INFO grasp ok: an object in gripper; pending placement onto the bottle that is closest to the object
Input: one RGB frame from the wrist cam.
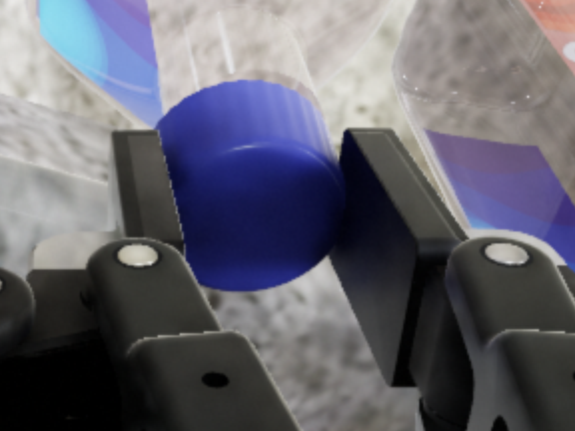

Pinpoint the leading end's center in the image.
(236, 161)

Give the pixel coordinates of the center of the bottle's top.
(246, 138)

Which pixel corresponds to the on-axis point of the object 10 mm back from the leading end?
(245, 197)

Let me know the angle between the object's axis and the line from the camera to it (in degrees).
36

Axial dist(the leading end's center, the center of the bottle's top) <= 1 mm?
no

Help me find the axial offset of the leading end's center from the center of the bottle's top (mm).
2.8

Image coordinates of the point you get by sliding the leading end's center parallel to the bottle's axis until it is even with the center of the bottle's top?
(234, 152)

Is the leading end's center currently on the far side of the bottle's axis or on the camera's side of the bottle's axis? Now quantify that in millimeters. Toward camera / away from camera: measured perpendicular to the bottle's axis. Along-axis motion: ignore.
2.1 mm to the far side

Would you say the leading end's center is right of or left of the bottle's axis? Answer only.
left

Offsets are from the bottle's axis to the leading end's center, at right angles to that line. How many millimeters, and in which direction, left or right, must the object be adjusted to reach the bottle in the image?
2.4 mm, right
